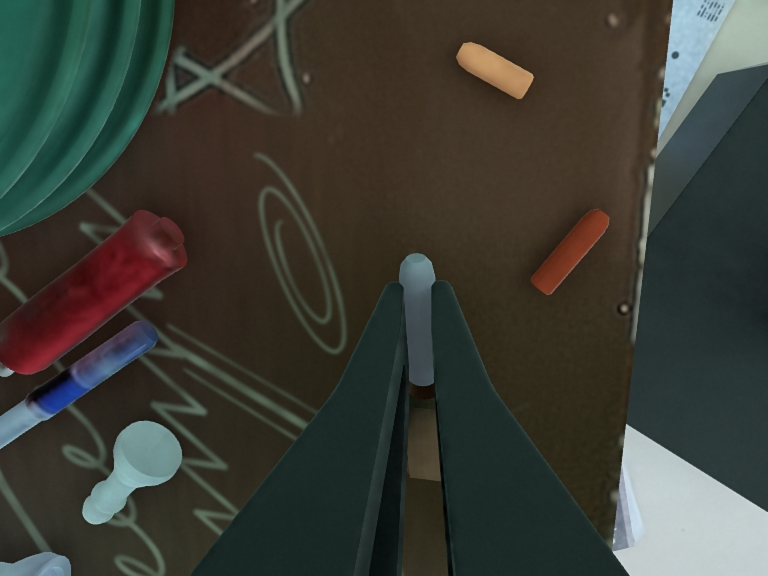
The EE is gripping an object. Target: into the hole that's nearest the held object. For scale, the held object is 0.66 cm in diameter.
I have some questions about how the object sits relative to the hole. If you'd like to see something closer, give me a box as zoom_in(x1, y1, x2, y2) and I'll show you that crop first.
zoom_in(330, 290, 500, 460)
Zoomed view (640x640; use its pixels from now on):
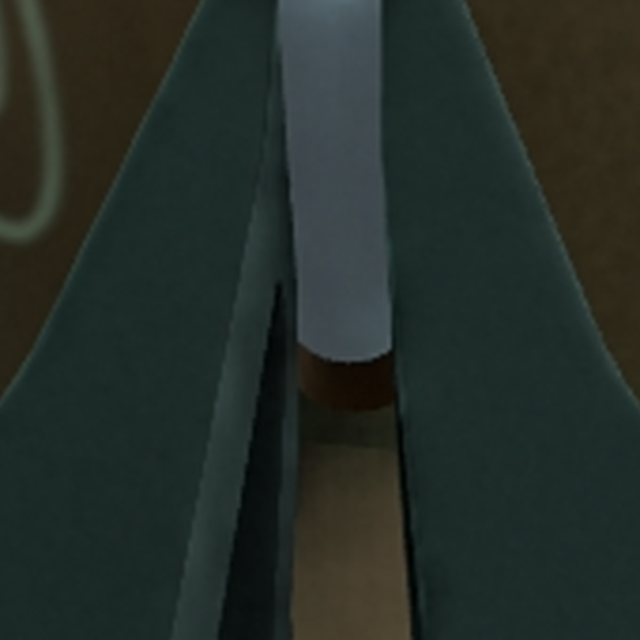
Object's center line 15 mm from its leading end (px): (336, 101)
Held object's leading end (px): (351, 327)
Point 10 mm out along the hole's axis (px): (349, 230)
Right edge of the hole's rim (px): (426, 355)

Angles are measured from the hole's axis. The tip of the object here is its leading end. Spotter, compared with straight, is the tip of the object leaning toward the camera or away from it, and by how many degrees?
Toward the camera, 7°

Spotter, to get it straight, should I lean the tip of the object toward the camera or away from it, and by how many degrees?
Away from the camera, 7°
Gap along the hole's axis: 0.24 cm
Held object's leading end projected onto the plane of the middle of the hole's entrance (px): (353, 357)
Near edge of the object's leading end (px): (353, 368)

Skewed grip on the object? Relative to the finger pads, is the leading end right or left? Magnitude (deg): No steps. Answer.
1° right
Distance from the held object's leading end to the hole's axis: 0.03 cm
